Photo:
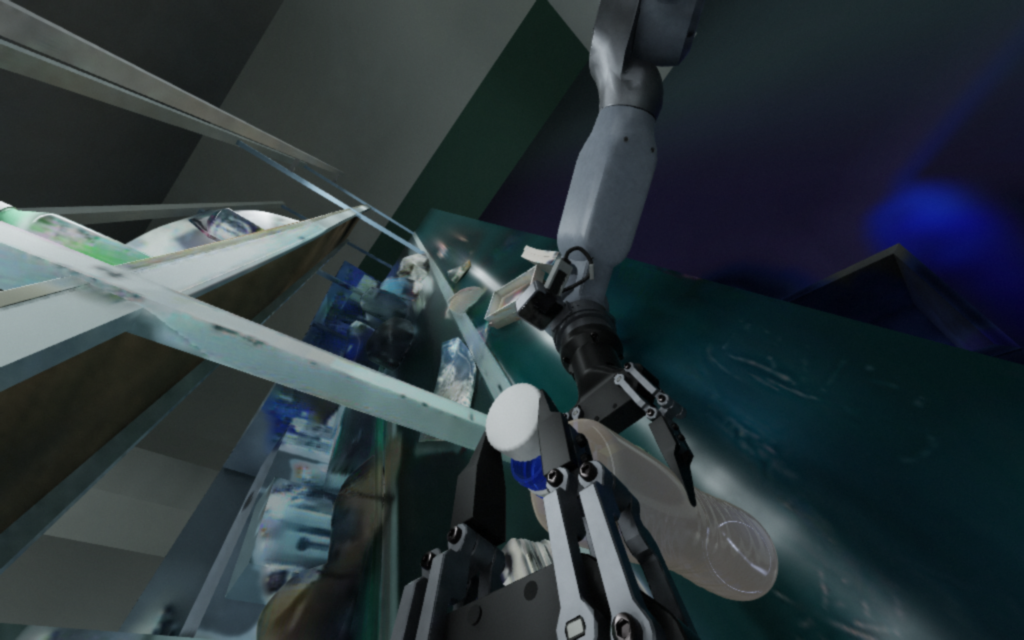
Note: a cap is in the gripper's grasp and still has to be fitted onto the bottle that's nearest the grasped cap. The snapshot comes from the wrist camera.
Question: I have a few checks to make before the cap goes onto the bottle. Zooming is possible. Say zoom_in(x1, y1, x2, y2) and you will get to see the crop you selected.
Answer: zoom_in(410, 350, 590, 530)
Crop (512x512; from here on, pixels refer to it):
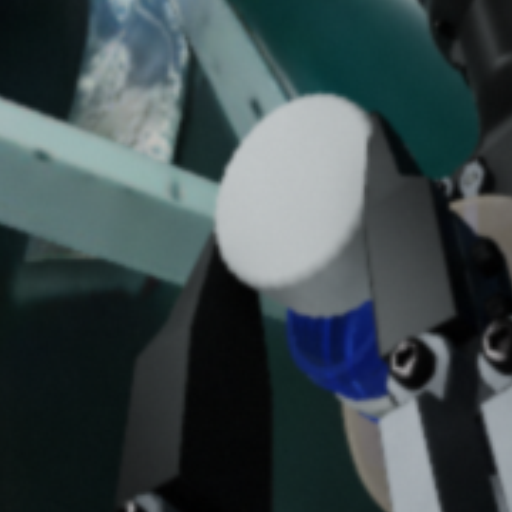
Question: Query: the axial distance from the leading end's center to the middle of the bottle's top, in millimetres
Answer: 8.5 mm
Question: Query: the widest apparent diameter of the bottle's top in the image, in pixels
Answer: 167 px
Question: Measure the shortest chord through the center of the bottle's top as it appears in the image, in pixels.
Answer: 97 px
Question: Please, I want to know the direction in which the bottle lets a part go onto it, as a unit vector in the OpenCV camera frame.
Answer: [0.75, 0.50, 0.42]
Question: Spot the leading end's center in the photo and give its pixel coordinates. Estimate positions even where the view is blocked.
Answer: (339, 217)
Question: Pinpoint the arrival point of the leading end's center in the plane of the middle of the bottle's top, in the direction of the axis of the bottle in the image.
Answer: (372, 234)
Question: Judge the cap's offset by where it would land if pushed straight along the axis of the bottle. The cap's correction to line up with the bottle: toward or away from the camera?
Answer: Away
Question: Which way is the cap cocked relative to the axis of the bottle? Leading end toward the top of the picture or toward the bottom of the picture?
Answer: Down
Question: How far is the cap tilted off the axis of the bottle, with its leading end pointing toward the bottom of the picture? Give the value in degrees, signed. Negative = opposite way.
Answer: 4
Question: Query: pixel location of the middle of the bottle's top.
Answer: (337, 294)
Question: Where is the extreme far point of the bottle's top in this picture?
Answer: (297, 272)
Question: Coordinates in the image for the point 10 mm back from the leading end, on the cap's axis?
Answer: (307, 195)
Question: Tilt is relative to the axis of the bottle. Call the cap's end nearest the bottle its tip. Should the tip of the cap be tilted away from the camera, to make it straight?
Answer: No
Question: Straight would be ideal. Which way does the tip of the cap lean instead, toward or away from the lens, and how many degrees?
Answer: Away from the lens, 12°
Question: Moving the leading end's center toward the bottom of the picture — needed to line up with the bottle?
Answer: Yes
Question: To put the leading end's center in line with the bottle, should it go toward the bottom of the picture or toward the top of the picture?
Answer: Down
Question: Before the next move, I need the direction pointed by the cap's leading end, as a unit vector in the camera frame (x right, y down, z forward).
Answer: [0.61, 0.56, 0.57]
